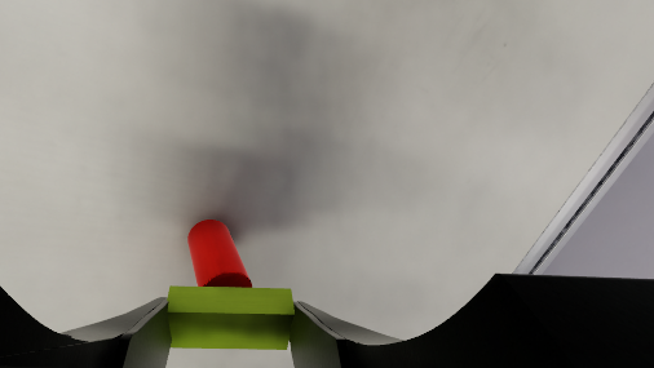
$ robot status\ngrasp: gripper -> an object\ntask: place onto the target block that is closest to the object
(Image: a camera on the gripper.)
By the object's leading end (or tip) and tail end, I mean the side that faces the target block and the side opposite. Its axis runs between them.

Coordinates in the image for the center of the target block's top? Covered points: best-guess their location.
(227, 293)
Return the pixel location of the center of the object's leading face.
(230, 305)
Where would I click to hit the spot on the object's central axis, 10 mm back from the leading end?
(229, 325)
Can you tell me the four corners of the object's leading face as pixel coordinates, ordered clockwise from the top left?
(169, 285), (291, 288), (284, 324), (174, 322)
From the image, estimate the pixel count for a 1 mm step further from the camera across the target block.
1.7
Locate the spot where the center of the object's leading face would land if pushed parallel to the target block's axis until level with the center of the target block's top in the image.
(226, 293)
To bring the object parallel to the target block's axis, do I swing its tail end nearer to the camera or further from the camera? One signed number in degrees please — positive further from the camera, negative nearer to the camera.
-8
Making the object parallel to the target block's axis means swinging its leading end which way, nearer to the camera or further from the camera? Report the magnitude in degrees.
Further, 8°
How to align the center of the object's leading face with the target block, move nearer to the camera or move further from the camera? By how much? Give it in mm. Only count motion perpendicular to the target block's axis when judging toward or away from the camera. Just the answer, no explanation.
Further, 0.2 mm
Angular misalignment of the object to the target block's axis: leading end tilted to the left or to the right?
Right
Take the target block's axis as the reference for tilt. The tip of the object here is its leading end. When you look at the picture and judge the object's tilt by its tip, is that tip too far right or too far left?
The tip is too far right.
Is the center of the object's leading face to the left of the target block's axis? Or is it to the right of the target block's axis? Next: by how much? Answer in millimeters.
Left, 0.3 mm
